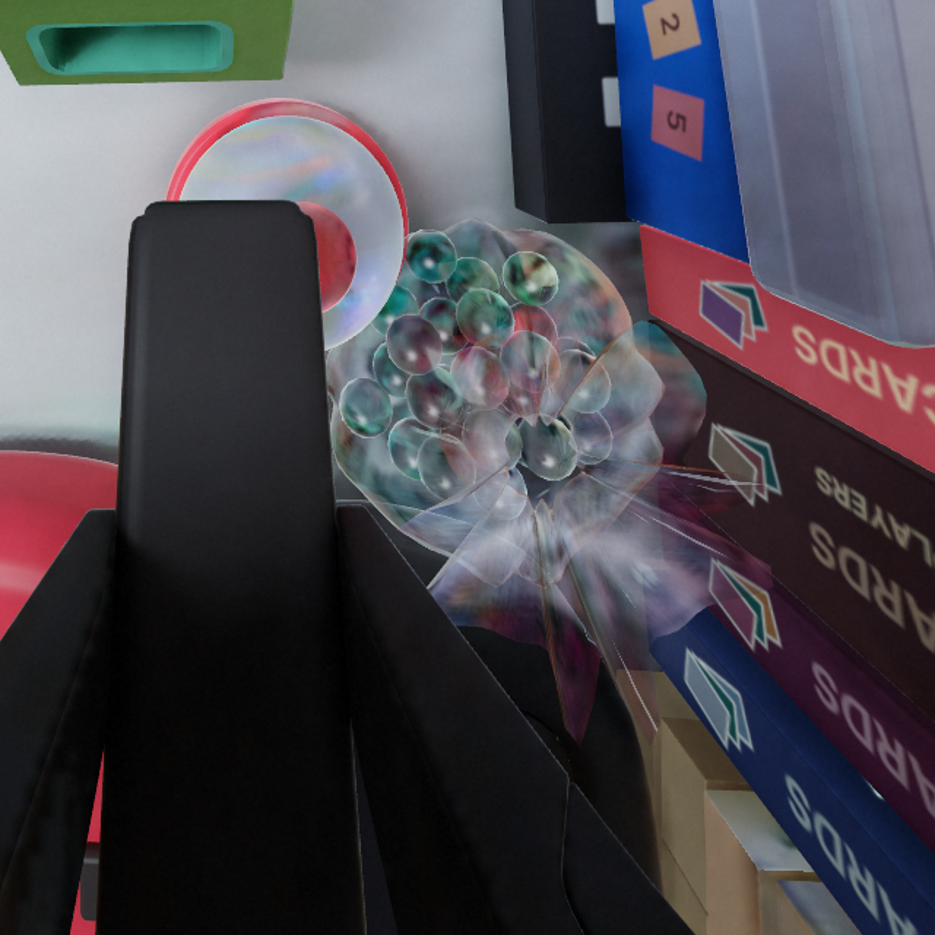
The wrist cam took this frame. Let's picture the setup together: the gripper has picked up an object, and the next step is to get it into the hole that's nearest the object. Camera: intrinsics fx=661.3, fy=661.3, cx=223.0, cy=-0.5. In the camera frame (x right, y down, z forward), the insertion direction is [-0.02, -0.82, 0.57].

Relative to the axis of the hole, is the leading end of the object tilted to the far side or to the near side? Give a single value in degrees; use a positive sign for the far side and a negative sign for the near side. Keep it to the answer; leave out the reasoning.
-9
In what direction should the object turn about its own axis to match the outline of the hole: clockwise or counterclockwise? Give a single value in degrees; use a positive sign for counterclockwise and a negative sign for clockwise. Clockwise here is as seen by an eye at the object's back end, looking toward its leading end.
+1
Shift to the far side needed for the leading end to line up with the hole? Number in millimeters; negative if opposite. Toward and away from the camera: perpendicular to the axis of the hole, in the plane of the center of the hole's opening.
0.0
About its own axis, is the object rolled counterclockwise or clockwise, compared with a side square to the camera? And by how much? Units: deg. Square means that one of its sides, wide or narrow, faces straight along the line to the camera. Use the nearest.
1° clockwise
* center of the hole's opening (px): [133, 49]
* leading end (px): [222, 203]
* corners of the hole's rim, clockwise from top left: [33, 27], [221, 23], [222, 69], [53, 72]
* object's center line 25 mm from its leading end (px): [224, 388]
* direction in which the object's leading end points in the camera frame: [-0.01, -0.90, 0.44]
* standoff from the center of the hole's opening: 27.6 mm
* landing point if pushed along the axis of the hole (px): [218, 50]
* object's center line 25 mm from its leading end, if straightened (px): [226, 387]
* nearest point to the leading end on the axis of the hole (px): [123, 203]
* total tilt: 9°
